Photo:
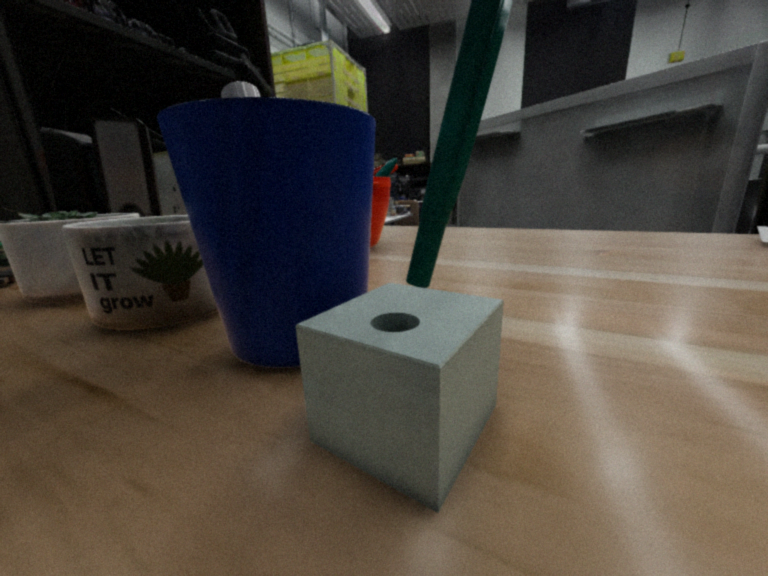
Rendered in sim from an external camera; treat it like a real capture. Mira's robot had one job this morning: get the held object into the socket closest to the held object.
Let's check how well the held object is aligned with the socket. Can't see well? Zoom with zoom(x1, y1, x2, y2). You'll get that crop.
zoom(270, 120, 480, 330)
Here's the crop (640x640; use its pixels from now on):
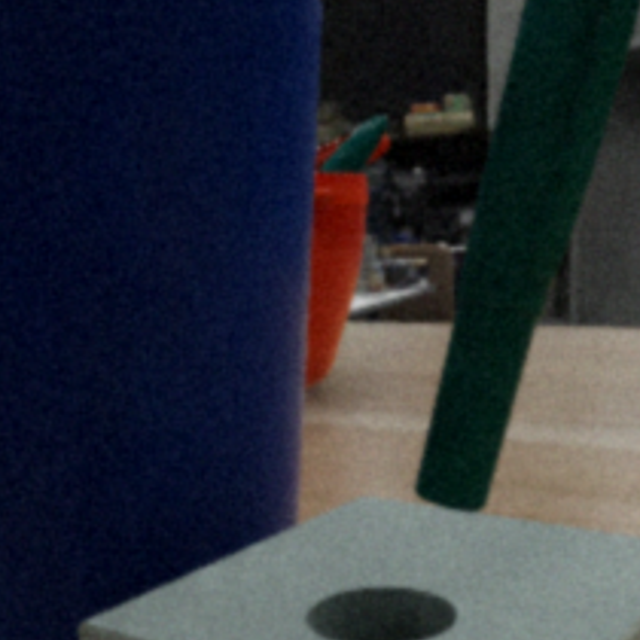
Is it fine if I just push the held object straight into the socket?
No. Swing the held object's back end 15 deg to the left and 6 deg toward the viewer, pivoting on its lower end. Shift the held object 6 mm to the left and 2 mm toward the viewer. Then guide it straight in.
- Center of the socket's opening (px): (381, 614)
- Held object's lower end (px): (448, 503)
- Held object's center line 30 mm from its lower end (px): (547, 124)
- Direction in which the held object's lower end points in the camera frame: [-0.23, 0.95, 0.21]
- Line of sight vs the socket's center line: 67 deg
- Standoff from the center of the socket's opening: 9 mm
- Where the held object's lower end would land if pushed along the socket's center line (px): (449, 603)
